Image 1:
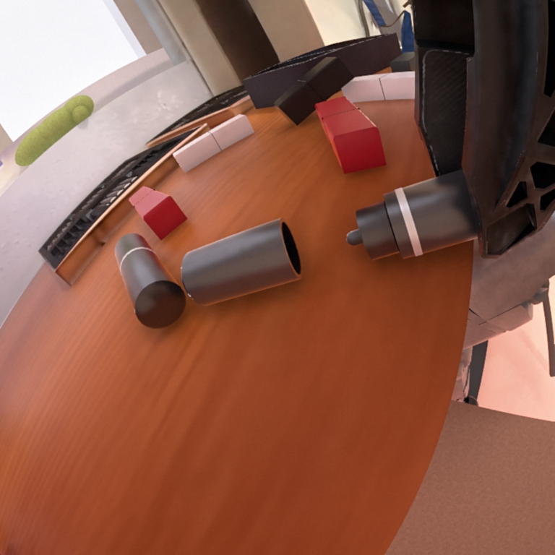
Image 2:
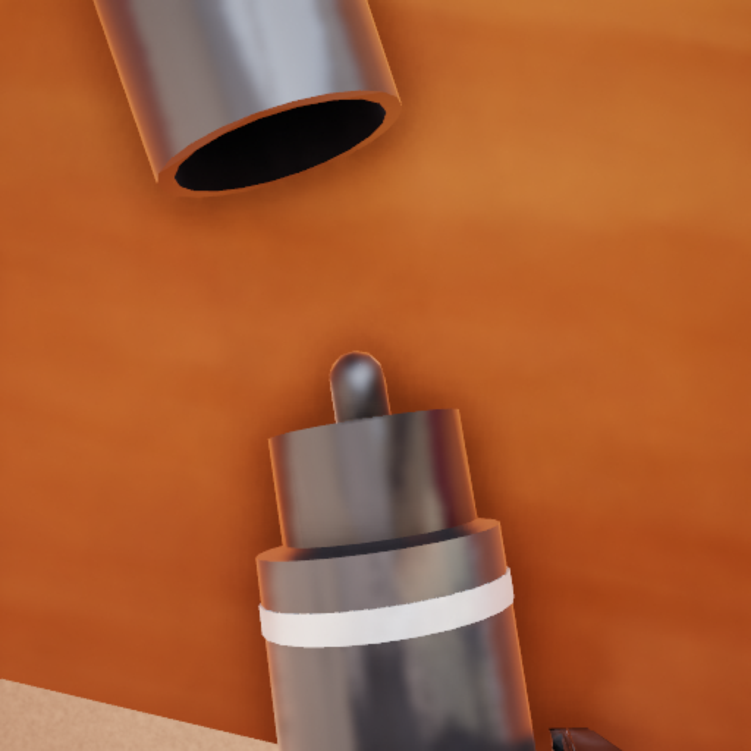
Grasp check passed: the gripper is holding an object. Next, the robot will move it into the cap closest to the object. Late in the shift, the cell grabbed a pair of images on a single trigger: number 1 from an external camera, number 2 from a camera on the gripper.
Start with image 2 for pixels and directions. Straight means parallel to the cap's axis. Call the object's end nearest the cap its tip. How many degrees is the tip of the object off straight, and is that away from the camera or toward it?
9°, away from the camera
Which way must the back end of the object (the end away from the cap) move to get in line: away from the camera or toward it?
Away from the camera
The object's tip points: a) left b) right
b
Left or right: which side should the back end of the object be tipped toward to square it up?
Right
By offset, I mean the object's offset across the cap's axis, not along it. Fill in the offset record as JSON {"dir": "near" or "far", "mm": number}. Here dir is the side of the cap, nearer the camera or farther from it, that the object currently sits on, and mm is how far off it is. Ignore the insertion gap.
{"dir": "far", "mm": 3.8}
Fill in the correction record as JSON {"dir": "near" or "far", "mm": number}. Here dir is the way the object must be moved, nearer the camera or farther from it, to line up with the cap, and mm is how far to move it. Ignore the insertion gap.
{"dir": "near", "mm": 3.8}
